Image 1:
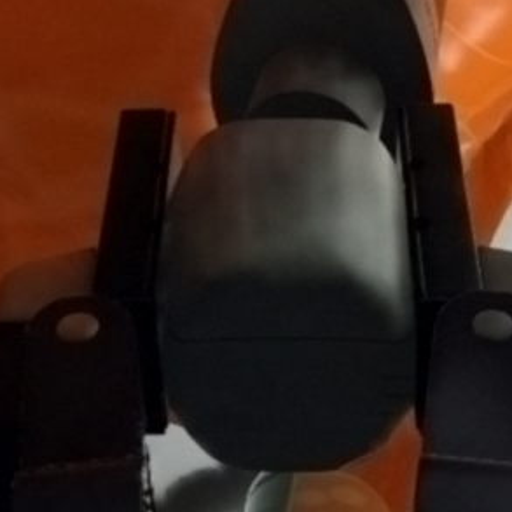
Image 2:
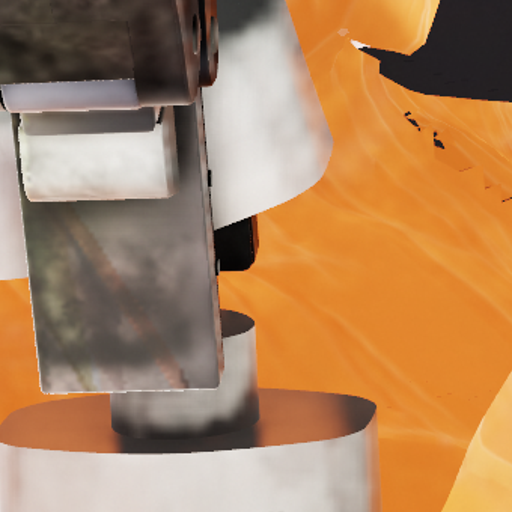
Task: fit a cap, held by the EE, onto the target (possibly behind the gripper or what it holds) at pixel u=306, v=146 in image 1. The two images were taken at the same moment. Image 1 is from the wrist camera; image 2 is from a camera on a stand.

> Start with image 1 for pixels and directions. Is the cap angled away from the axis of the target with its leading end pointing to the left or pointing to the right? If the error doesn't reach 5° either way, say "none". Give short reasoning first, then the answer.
Leading end at (289, 233)
20 mm back along its center line: (290, 376)
If it were straight, that would be at (259, 347)
The difference has a component of 38.2 px to the right
At about 8.8 px/mm, that's 38.2 / 8.8 = 4.3 mm
Its back end leans asin(4.3 / 20) = 12° that way, so its leading end points to the left
Answer: left

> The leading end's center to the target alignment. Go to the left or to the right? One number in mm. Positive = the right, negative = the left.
-0.8

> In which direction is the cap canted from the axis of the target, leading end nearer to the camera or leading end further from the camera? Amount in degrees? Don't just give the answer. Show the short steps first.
Leading end at (289, 233)
20 mm back along its center line: (290, 376)
If it were straight, that would be at (259, 347)
The difference has a component of 25.8 px further from the camera
At about 6.22 px/mm, that's 25.8 / 6.22 = 4.1 mm
Its back end leans asin(4.1 / 20) = 12° that way, so its leading end points nearer to the camera
Answer: nearer, 12°

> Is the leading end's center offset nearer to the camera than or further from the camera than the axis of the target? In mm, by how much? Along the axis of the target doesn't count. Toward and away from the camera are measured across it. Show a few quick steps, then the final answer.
Image 1: leading end at (289, 233), target at (306, 146)
Image 2: leading end at (151, 207), target at (180, 325)
Let g be the gap along the axis, d the offset away from image 1's camera, and s the offset to the right in image 1
s ≈ 0.8 mm
In image 1 it looks 10.9 mm out along the axis: 0.61 g + 0.79 d = 10.9
In image 2 it looks 14.2 mm out along the axis: 0.97 g + 0.09 d - 0.22 s = 14.2
Solving: g = 14.6 mm, d = 2.5 mm
Answer: further, 2.5 mm
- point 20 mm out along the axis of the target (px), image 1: (279, 245)
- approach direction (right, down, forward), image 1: [0.20, -0.51, 0.84]
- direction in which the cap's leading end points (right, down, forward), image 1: [0.02, -0.71, 0.70]
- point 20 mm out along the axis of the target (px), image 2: (171, 161)
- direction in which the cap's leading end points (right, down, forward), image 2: [0.30, 0.89, 0.35]
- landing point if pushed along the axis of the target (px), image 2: (158, 326)
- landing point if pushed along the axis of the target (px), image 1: (308, 163)
